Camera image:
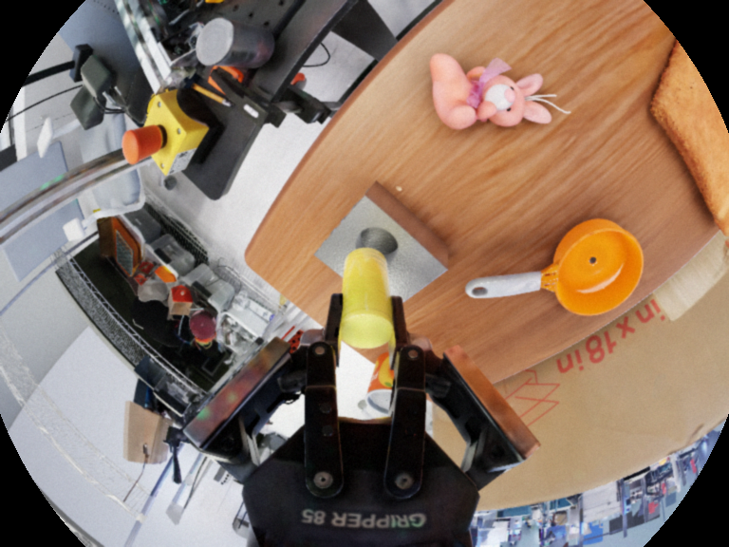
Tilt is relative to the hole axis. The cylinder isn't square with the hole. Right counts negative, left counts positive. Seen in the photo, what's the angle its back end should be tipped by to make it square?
14.7°

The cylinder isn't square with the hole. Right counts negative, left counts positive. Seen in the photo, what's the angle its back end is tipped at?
-14.7°

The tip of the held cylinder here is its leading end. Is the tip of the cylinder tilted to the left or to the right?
The tip is tilted to the left.

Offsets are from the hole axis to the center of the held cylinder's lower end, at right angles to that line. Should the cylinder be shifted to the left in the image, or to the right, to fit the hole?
It should be shifted to the right.

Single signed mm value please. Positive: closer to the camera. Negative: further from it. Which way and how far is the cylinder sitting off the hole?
-6
